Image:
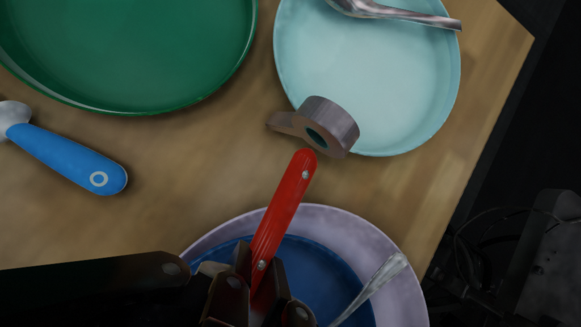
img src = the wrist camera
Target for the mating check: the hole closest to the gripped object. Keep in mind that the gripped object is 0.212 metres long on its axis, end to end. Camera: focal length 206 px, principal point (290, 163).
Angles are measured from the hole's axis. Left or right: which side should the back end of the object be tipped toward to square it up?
Left

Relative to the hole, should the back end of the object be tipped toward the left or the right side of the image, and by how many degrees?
Toward the left side, 10 degrees

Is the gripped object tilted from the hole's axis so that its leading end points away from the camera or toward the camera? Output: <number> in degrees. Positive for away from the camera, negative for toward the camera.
7

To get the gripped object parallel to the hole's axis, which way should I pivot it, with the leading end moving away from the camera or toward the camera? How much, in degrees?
7° toward
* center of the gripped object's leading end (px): (311, 149)
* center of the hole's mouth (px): (316, 138)
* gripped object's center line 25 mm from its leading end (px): (292, 186)
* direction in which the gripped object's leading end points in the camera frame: [0.45, -0.85, 0.28]
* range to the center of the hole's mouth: 12.7 cm
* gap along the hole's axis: 7.9 mm
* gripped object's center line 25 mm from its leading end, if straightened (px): (285, 182)
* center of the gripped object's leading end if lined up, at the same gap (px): (309, 148)
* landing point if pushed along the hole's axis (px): (318, 139)
